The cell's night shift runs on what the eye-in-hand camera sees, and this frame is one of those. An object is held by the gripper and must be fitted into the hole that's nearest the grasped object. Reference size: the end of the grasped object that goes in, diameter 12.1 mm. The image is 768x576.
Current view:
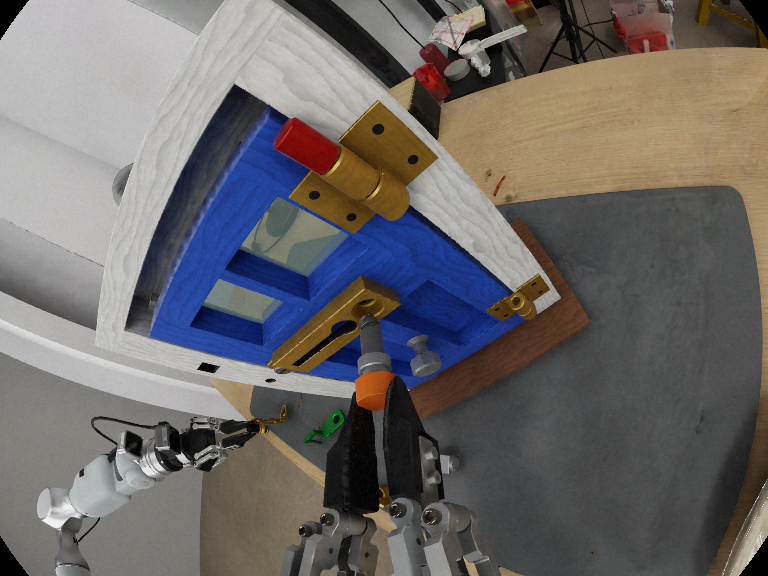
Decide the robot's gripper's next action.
Tilt the object's back end 6.8° right and 7.0° away from the camera, pivoting on its leading end. Then guide it straight in.

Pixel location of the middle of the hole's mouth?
[368, 309]

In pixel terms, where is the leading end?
[368, 313]

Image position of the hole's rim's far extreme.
[370, 317]

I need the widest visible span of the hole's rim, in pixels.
32

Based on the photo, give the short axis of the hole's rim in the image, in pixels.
17

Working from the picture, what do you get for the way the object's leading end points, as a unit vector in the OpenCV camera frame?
[-0.12, -0.72, 0.69]

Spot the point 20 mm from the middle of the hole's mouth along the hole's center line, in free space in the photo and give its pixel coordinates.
[376, 339]

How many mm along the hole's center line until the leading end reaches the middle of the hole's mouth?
1.5 mm

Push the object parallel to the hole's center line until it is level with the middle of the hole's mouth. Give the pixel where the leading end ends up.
[368, 310]

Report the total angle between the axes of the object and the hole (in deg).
9.7
